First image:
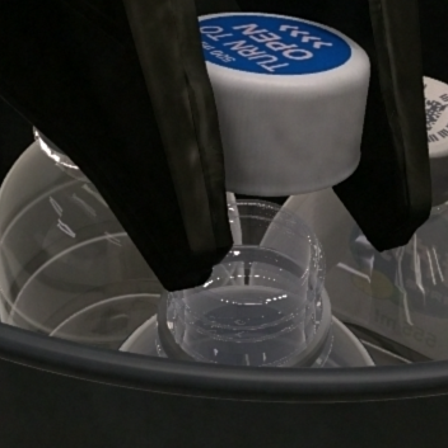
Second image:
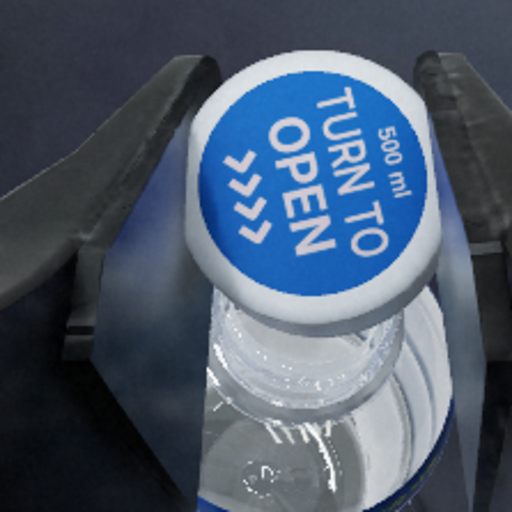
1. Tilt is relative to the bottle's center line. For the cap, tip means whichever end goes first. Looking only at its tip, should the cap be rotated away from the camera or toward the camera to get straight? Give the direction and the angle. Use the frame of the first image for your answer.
Away from the camera, 14°
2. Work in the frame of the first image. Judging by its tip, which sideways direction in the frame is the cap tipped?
Left
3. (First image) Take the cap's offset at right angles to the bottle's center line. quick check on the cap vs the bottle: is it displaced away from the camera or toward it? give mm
toward the camera, 2.0 mm
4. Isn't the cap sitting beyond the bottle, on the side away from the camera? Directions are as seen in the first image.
No
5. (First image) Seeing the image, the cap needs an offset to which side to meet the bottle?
The left
